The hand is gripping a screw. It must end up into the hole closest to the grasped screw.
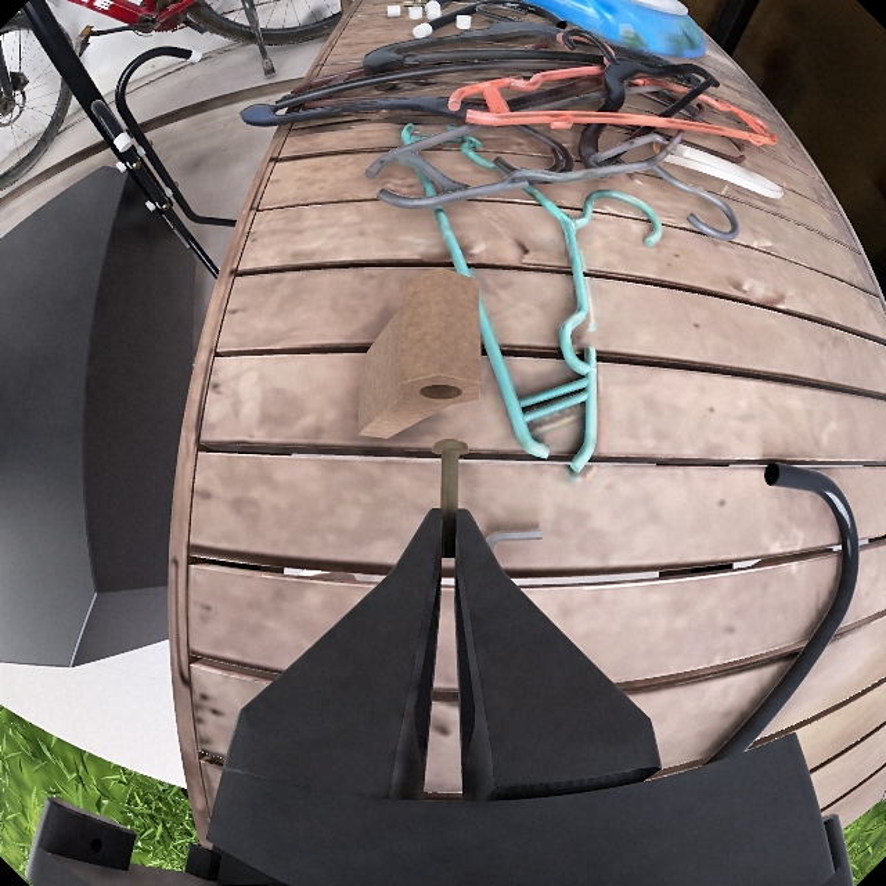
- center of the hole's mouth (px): (440, 392)
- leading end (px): (450, 440)
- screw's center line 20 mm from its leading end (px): (449, 515)
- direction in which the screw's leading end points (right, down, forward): [0.02, -0.98, 0.21]
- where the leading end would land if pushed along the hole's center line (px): (450, 388)
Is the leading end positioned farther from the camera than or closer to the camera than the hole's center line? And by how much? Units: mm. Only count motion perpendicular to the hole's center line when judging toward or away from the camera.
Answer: 3 mm closer
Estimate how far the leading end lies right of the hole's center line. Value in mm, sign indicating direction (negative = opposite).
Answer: 3
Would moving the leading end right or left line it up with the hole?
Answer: left
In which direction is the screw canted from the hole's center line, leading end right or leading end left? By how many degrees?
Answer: 1 deg right
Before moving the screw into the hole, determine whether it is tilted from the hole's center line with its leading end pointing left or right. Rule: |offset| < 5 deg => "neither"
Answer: neither
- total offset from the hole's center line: 4 mm
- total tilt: 1 deg
